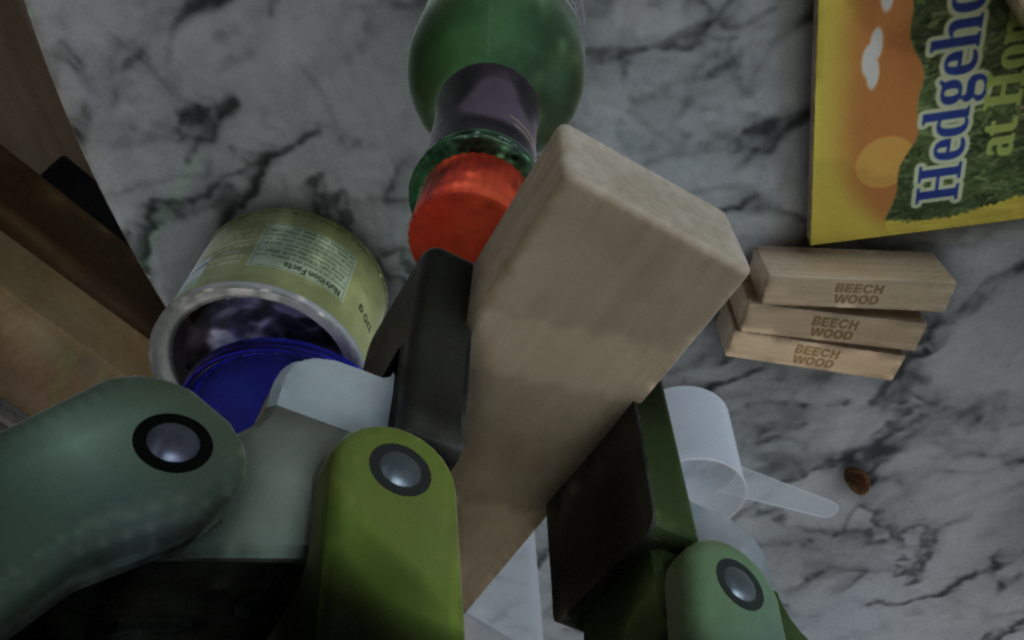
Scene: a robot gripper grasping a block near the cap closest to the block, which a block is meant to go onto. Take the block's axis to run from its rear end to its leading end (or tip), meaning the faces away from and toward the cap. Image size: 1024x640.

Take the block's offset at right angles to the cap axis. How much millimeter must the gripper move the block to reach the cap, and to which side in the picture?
7.7 mm to the left
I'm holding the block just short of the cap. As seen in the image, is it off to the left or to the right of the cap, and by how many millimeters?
To the right, 7.7 mm
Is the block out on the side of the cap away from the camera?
No
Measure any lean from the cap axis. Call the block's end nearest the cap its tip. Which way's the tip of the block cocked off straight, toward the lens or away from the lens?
Away
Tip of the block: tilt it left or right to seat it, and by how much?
Right by 2.0°
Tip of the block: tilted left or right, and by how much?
Left by 2.0°
